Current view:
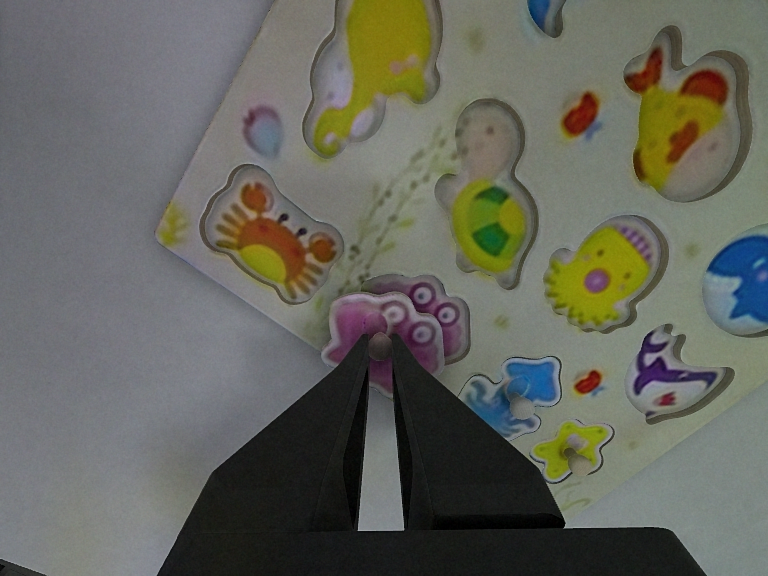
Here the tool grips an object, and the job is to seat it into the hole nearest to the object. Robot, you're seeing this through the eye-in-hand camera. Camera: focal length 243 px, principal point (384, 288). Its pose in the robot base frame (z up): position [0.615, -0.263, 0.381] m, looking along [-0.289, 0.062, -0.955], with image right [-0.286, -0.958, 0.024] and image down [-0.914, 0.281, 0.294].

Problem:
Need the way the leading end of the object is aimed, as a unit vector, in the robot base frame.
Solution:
[0.00, 0.01, -1.00]
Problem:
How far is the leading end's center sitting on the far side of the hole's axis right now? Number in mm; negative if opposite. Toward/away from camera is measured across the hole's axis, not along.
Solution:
4.3
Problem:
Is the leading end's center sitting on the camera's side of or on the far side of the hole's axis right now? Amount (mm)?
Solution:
Far side, 4.3 mm
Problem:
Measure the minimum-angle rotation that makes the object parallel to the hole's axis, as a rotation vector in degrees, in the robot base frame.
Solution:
[0, 0, 0]
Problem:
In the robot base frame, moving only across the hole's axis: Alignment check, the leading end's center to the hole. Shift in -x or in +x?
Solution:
+x
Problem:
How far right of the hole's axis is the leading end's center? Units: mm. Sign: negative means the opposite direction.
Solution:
-16.0
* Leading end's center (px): (384, 341)
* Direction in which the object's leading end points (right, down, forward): [-0.03, -0.29, 0.96]
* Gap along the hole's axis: 3.4 mm
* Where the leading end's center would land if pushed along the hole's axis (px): (384, 338)
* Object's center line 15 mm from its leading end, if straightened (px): (385, 358)
